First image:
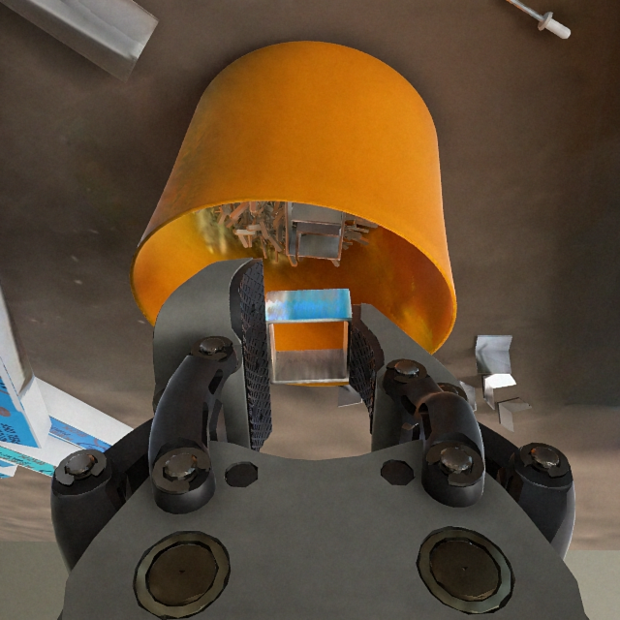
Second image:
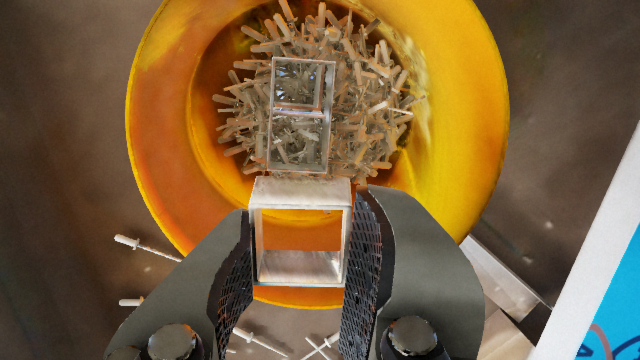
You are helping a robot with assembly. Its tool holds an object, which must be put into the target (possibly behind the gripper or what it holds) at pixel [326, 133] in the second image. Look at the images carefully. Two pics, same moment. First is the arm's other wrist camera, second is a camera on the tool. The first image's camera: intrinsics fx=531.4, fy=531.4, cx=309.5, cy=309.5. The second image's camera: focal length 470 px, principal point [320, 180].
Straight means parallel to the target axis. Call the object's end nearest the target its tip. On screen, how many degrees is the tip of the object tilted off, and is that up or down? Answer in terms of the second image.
17.0°, up

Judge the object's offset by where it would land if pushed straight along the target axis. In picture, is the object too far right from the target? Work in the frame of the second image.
No

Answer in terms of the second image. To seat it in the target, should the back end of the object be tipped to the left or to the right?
right

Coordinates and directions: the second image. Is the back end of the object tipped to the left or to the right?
left

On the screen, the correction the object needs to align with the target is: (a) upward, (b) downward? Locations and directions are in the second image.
(a) upward
